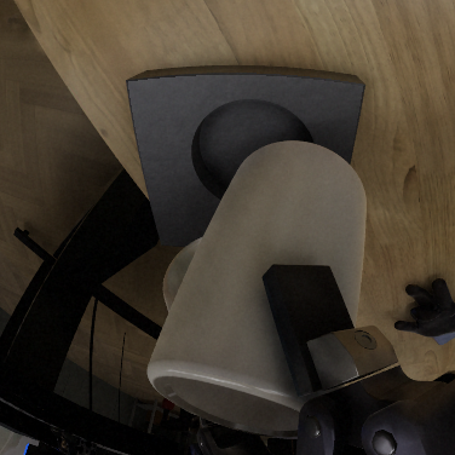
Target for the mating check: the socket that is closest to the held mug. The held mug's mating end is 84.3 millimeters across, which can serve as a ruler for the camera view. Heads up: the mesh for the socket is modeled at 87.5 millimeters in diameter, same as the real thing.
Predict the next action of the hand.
Swing the held mug's back end 9° to the right, pivoting on its leading end. Shift the held mug 33.0 mm to the left and 9.5 mm nearer to the camera. Then push it straight in.
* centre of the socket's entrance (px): (252, 159)
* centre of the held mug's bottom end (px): (297, 202)
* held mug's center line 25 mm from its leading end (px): (290, 227)
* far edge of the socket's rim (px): (248, 209)
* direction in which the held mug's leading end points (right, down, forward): [0.22, -0.68, 0.70]
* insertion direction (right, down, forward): [0.07, -0.71, 0.70]
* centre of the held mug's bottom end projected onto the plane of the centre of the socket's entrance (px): (297, 176)
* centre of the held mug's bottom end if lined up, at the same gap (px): (245, 183)
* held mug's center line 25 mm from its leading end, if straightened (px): (297, 228)
